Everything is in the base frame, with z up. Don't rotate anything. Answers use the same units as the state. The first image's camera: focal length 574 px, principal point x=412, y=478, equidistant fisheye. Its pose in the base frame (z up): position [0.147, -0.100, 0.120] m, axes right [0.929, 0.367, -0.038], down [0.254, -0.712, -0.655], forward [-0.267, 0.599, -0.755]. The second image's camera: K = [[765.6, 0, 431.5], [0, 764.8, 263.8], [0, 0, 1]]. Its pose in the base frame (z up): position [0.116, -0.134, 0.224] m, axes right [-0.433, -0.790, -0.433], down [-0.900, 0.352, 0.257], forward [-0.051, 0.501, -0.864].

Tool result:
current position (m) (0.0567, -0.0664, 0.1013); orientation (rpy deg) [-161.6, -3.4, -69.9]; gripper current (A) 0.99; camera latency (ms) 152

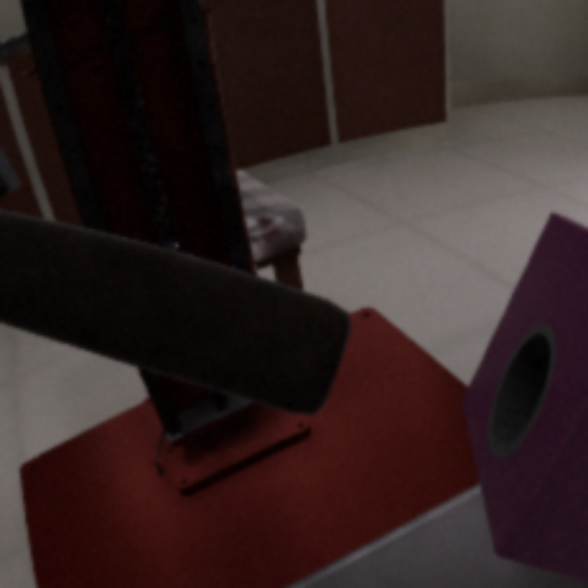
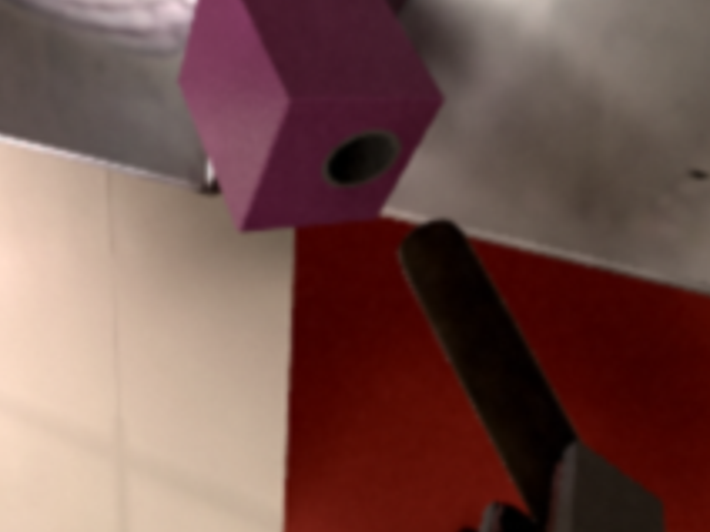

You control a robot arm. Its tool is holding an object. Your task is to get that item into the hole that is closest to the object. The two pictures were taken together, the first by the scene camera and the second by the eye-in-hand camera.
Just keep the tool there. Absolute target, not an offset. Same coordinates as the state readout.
(0.0567, -0.0664, 0.1013)
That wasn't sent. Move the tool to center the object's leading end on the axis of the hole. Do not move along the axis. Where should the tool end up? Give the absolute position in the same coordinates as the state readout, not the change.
(0.0574, -0.0630, 0.1052)
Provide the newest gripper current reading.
0.99 A
